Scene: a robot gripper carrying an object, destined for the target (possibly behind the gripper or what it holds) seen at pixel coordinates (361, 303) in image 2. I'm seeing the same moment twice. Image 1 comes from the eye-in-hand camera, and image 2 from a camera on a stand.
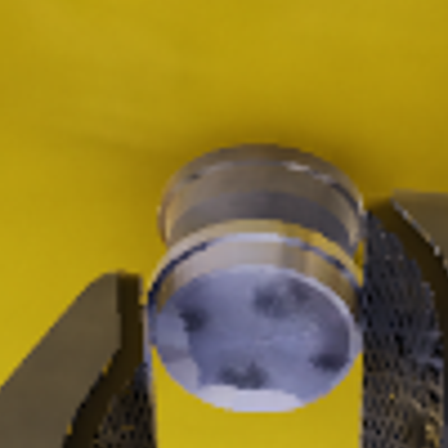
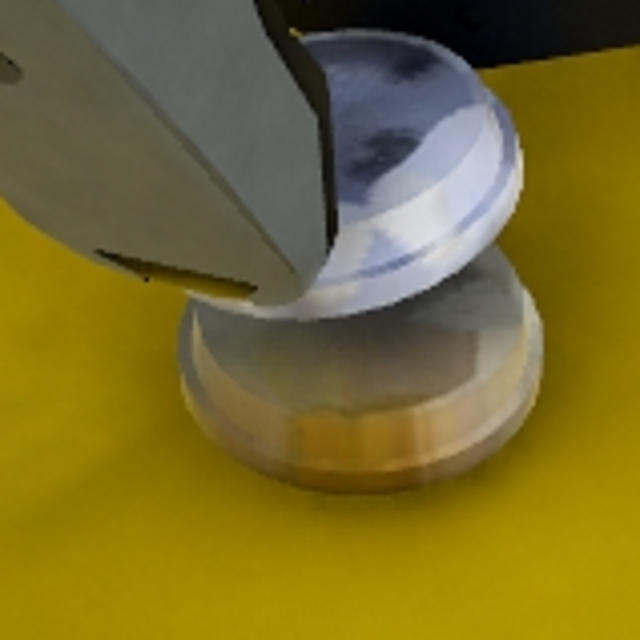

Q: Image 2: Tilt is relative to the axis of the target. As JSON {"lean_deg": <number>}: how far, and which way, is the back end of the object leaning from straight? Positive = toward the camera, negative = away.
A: {"lean_deg": -6}
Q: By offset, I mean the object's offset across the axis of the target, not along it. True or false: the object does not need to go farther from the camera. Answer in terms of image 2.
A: True
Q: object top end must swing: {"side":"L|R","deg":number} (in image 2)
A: {"side":"R","deg":11}
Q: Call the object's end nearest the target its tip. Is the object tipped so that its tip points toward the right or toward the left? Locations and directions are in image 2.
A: Its tip points toward the right.
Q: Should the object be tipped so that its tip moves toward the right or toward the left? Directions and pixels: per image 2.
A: Its tip should move toward the left.
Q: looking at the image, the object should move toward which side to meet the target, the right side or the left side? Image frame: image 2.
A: the right side
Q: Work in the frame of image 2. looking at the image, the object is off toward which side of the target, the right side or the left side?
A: the left side
